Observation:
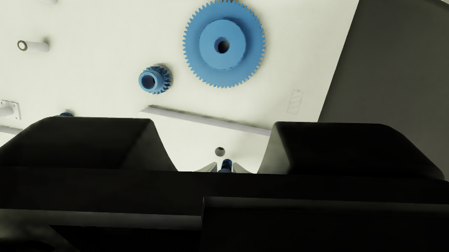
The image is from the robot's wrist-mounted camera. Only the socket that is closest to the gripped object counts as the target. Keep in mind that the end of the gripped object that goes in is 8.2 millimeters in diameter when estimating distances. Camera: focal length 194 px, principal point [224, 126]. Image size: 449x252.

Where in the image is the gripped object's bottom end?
[227, 162]
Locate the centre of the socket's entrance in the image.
[220, 151]
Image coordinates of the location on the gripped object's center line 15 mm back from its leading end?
[225, 172]
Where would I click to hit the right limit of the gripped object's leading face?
[232, 163]
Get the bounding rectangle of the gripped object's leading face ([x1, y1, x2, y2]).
[222, 158, 232, 167]
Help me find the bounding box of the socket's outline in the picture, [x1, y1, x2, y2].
[214, 147, 225, 156]
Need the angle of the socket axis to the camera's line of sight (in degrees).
26°
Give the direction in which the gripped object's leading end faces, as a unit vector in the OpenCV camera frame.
[0.10, -0.29, 0.95]
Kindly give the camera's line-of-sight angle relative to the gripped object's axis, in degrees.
28°
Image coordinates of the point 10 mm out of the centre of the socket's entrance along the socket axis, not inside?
[218, 157]
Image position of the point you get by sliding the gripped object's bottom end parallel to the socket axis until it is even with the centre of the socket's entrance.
[228, 158]
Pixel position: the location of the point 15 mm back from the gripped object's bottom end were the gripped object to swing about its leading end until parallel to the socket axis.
[226, 172]
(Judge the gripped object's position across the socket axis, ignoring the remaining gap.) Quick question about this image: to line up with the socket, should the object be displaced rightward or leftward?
It should be displaced leftward.
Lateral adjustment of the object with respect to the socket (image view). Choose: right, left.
Left
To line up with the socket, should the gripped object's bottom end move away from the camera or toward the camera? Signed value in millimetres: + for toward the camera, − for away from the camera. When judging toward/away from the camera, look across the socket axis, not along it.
4.4
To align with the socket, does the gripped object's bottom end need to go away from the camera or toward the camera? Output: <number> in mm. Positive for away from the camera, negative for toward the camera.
-4.4
